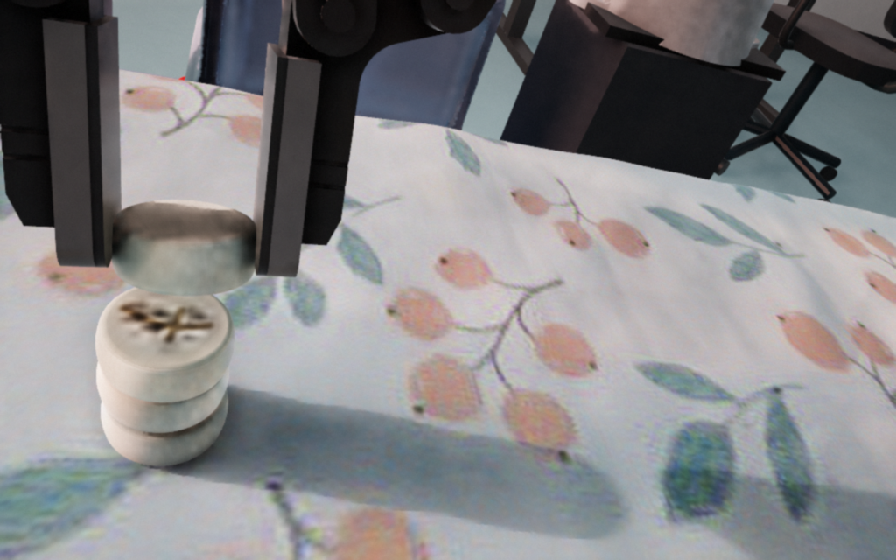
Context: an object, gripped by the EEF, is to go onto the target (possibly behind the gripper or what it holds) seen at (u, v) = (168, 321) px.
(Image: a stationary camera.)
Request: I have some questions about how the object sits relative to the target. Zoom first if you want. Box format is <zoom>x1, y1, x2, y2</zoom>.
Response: <zoom>40, 140, 300, 400</zoom>
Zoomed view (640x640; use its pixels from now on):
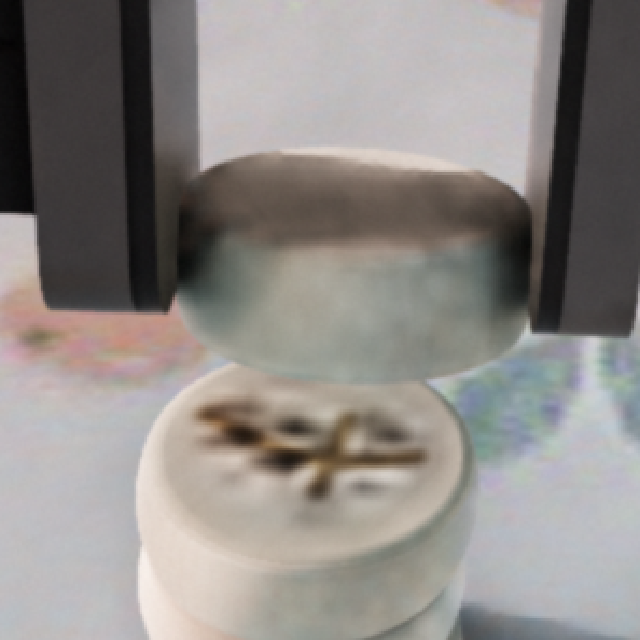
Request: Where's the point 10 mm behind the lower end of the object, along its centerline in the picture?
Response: (363, 195)
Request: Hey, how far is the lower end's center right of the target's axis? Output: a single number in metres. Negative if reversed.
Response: 0.0024
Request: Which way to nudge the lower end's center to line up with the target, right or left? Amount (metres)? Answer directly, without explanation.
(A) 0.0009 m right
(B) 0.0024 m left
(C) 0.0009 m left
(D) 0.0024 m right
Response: B
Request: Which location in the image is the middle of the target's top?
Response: (316, 448)
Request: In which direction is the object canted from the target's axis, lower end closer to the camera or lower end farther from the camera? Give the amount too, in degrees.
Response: Closer, 19°
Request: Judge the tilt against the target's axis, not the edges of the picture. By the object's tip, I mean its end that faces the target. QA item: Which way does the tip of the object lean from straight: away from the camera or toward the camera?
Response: The tip leans 19° toward the camera.
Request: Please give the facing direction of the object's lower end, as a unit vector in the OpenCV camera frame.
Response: [-0.17, 0.91, 0.37]
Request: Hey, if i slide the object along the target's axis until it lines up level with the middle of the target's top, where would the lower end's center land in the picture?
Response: (351, 430)
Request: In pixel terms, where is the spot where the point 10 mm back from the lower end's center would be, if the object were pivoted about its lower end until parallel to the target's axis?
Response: (368, 217)
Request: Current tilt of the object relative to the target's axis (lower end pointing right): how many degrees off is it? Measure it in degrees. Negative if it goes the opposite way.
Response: 2
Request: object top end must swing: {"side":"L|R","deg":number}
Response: {"side":"R","deg":2}
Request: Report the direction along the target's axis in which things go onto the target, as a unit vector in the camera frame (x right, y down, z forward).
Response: [-0.30, 0.73, 0.61]
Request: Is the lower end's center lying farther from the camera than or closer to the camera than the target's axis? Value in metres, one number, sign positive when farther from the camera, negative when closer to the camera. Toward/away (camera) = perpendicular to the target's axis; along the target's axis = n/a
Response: 0.0021
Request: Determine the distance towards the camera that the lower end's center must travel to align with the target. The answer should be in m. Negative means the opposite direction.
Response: 0.0021
